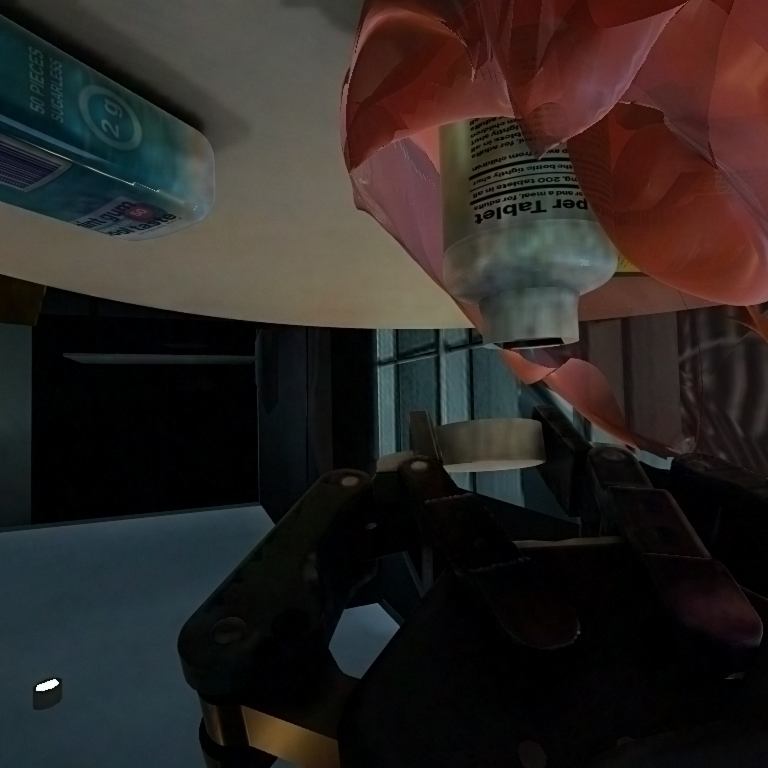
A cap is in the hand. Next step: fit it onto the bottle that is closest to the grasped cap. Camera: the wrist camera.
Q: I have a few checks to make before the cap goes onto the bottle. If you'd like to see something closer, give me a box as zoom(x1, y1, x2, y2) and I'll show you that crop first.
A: zoom(290, 220, 600, 530)
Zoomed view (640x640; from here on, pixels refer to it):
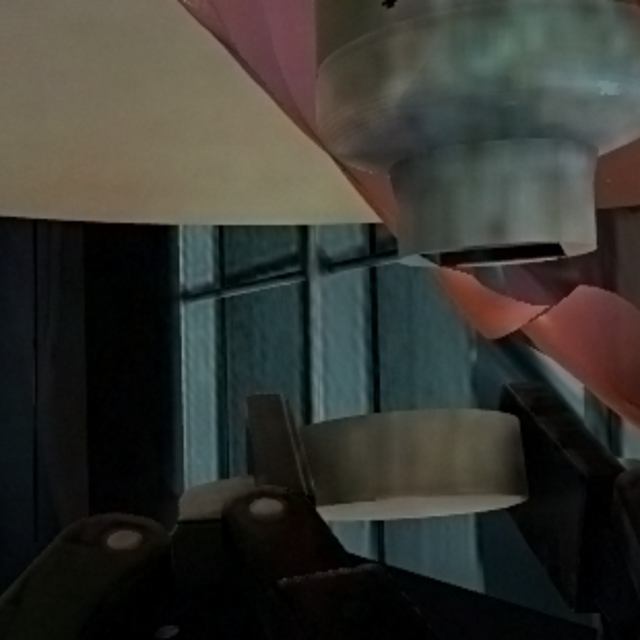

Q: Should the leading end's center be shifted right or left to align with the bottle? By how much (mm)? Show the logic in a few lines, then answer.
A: Leading end at (397, 432), bottle at (494, 255)
Gap along the axis ≈ 28.5 mm
Pushed straight on, it lands at (389, 263)
Its miss has a component of 105.4 px left
Scale that way ≈ 6.22 px/mm
Offset = 105.4 / 6.22 = 16.9 mm
Answer: 16.9 mm right

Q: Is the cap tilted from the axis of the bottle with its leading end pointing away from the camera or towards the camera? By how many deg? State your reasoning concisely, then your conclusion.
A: If it were straight, the cap would be seen about 93° from end-on
It's seen about 81° from end-on
Its back end leans 93 - 81 = 12° towards the camera, so its leading end points away from the camera
Answer: 12° away

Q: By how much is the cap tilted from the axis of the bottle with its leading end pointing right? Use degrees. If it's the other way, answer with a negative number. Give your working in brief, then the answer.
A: Leading end at (397, 432)
10 mm back along its center line: (403, 492)
If it were straight, that would be at (400, 492)
The difference has a component of 4.1 px right
At about 6.14 px/mm, that's 4.1 / 6.14 = 0.7 mm
Its back end leans asin(0.7 / 10) = 4° that way, so its leading end points left
Answer: -4

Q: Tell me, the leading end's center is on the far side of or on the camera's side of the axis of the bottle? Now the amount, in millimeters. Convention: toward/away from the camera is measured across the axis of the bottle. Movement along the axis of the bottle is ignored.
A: Hard to tell from this view: somewhere between 1.0 mm to the camera's side and 11.0 mm to the far side. I'd look again from closer, or from another side.

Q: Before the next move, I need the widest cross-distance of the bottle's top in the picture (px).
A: 198

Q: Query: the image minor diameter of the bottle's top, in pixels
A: 21

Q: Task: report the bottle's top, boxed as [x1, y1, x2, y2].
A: [399, 241, 597, 267]

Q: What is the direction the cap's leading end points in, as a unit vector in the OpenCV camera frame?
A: [-0.05, -0.96, 0.27]
